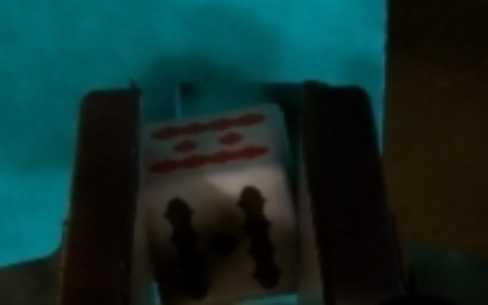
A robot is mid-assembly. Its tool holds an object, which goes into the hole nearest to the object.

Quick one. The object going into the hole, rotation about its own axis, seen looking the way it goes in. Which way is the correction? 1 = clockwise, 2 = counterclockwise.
1

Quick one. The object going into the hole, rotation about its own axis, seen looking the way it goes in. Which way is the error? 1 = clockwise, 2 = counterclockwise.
2

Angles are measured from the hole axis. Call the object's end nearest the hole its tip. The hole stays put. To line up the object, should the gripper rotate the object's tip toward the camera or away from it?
Rotate the tip 6.1° toward the camera.

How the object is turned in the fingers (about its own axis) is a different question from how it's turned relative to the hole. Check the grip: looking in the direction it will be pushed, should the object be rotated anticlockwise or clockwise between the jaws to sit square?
It should be rotated clockwise between the jaws.

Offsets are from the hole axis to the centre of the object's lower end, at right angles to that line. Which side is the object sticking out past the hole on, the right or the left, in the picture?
left

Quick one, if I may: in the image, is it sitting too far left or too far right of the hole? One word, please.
left

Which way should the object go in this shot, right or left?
It should go right.

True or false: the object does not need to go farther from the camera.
False

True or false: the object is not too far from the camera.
True
